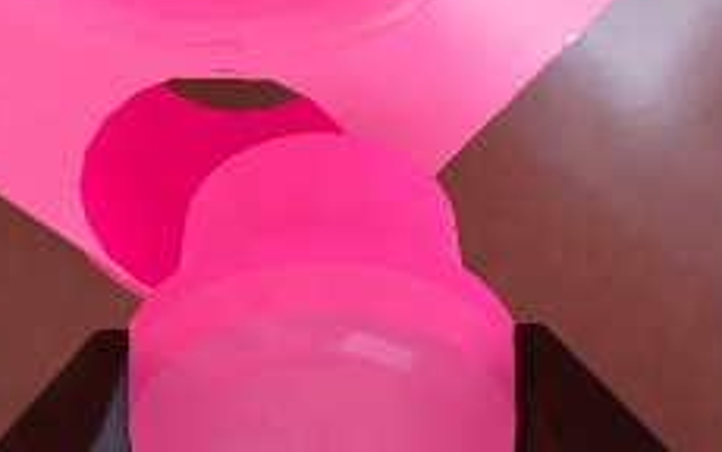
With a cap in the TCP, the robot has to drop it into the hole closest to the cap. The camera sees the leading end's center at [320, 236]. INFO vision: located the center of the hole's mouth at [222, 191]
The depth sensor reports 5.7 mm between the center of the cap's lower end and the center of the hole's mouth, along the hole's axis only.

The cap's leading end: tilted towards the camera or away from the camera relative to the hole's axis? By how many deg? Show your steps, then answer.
Leading end at [320, 236]
20 mm back along its center line: [322, 447]
If it were straight, that would be at [322, 415]
The difference has a component of 34.0 px away from the camera
At about 11.33 px/mm, that's 34.0 / 11.33 = 3.0 mm
Its back end leans asin(3.0 / 20) = 9° that way, so its leading end points towards the camera
Answer: Towards, 9°
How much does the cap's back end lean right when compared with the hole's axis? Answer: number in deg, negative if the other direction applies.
0
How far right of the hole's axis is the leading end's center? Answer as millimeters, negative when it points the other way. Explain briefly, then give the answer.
Leading end at [320, 236], hole at [222, 191]
Gap along the axis ≈ 5.7 mm
Pushed straight in, it lands at [319, 194]
Its miss has a component of 97.3 px right
Scale that way ≈ 11.79 px/mm
Offset = 97.3 / 11.79 = 8.3 mm
Answer: +8.3
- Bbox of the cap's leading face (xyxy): [185, 132, 455, 330]
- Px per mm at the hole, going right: 11.8
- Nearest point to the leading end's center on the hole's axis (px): [218, 232]
